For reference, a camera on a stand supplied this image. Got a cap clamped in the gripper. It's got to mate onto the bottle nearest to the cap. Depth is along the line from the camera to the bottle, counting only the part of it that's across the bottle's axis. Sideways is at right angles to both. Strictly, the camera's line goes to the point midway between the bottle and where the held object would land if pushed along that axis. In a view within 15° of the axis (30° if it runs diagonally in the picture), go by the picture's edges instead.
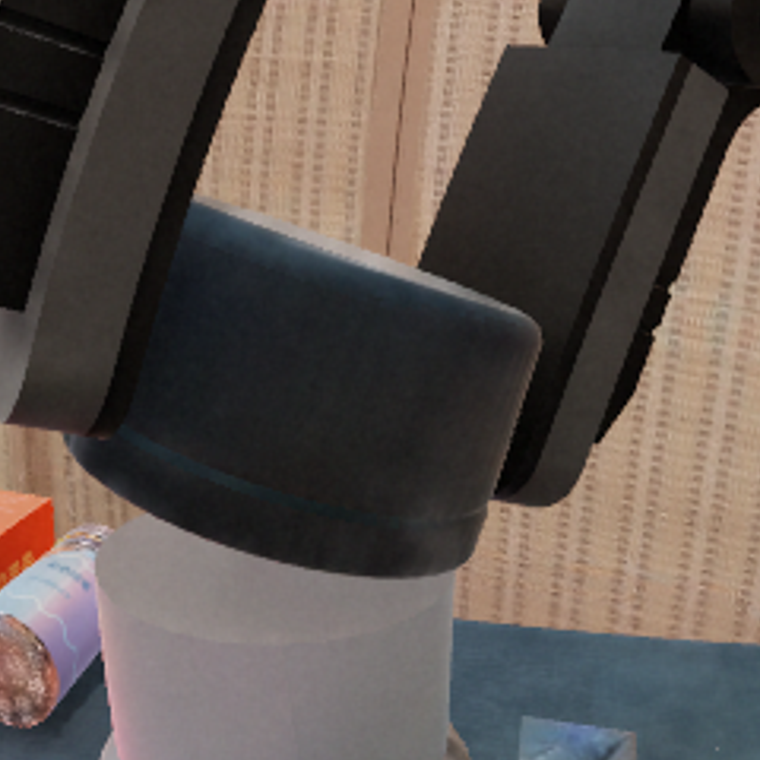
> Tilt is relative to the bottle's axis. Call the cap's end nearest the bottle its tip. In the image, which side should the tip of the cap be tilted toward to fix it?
Right
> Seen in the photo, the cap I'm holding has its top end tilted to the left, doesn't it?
No
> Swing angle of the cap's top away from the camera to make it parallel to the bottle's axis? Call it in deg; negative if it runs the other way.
-3
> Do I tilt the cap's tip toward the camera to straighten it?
No.
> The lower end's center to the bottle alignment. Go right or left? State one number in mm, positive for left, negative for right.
-0.5
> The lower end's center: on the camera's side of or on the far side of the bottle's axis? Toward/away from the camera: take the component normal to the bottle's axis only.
Far side
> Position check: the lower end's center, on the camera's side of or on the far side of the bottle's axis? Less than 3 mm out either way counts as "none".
none
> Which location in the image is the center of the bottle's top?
[274, 553]
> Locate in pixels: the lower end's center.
[268, 483]
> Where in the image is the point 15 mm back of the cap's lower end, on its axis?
[333, 284]
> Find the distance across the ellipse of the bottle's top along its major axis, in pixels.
359 px
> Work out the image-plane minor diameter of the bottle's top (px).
156 px
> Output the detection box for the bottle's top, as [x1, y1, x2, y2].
[94, 488, 453, 645]
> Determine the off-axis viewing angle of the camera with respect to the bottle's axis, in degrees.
66°
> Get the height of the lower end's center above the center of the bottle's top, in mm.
4.9 mm
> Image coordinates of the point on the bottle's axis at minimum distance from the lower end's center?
[274, 490]
